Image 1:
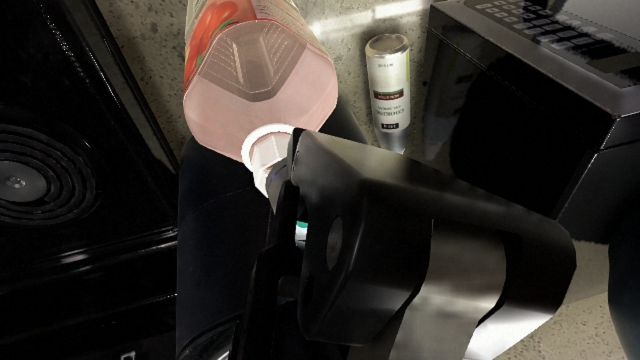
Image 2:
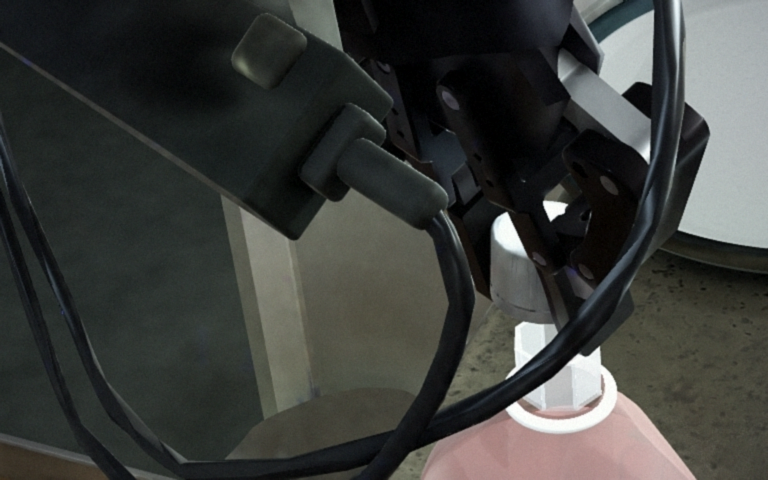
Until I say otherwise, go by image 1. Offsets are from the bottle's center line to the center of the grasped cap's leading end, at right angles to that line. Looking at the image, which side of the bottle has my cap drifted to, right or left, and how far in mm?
Right, 7.8 mm

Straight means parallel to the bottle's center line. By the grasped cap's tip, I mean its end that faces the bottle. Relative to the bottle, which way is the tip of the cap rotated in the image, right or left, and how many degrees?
Left, 5 degrees

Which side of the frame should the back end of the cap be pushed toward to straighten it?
Left

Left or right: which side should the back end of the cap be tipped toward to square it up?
Left

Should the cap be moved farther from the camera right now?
Yes

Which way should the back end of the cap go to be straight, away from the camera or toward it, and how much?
Toward the camera, 3 degrees.

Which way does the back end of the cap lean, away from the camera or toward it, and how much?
Away from the camera, 3 degrees.

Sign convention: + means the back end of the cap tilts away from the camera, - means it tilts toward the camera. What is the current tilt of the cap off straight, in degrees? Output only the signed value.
+3
